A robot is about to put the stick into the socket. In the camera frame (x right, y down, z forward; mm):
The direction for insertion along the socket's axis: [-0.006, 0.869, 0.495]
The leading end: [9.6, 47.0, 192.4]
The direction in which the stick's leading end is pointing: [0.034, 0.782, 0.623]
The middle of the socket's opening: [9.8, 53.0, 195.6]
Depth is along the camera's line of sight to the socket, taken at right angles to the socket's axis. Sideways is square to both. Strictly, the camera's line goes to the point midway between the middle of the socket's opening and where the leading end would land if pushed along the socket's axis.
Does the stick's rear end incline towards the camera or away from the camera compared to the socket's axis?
towards

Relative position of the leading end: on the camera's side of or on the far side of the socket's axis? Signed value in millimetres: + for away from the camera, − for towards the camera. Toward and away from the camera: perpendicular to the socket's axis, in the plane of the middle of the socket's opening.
0

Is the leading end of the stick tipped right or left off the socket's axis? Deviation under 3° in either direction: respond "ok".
ok
